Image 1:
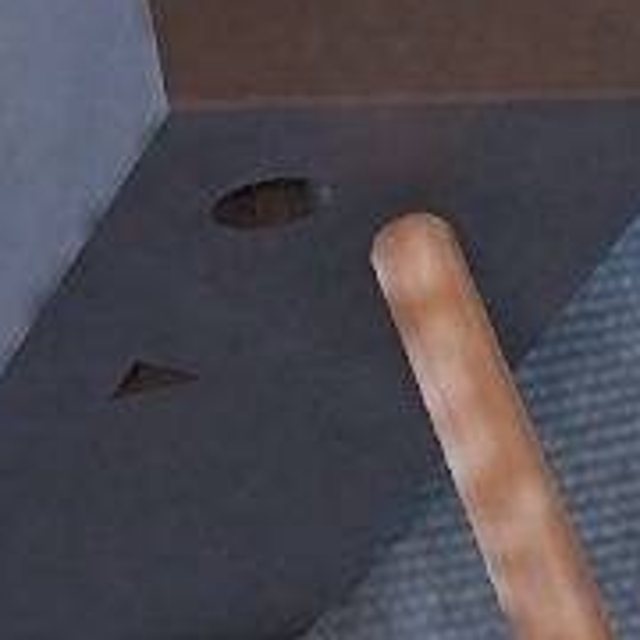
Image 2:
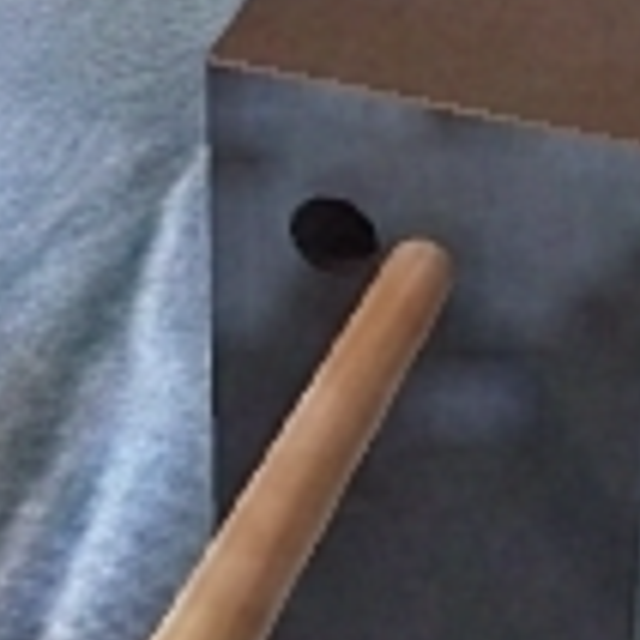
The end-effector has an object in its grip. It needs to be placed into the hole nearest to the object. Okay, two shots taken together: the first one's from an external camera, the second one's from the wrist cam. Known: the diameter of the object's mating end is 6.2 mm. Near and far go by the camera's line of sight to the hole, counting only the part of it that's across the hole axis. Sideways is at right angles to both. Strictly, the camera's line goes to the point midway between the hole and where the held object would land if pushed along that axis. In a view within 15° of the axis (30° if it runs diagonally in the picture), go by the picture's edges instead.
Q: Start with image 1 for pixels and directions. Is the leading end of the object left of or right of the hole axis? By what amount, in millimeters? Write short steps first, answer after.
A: Leading end at [406, 229], hole at [269, 204]
Gap along the axis ≈ 2.6 mm
Pushed straight in, it lands at [399, 194]
Its miss has a component of 129.5 px right
Scale that way ≈ 15.12 px/mm
Offset = 129.5 / 15.12 = 8.6 mm
Answer: 8.6 mm right

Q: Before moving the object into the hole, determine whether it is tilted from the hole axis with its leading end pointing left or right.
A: left

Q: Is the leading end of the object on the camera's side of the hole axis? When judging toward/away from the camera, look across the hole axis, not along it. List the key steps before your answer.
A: Image 1: leading end at [406, 229], hole at [269, 204]
Image 2: leading end at [424, 265], hole at [334, 236]
Let g be the gap along the axis, d the offset away from image 1's camera, and s the offset to the right in image 1
s ≈ 8.6 mm
In image 1 it looks 3.3 mm out along the axis: 0.92 g + 0.39 d = 3.3
In image 2 it looks 7.6 mm across the axis (right is positive): 0.73 d + 0.68 s = 7.6
Solving: g = 2.6 mm, d = 2.4 mm
Answer: no

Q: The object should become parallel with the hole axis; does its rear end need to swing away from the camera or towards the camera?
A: away
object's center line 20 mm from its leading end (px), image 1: [502, 476]
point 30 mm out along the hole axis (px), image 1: [348, 626]
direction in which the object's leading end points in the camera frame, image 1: [-0.33, -0.78, 0.53]
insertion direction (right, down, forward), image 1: [-0.19, -0.89, 0.42]
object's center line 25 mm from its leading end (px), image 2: [352, 391]
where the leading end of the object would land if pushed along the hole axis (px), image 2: [434, 248]

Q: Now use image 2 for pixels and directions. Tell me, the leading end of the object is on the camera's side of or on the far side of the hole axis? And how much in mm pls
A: 4.4 mm to the camera's side
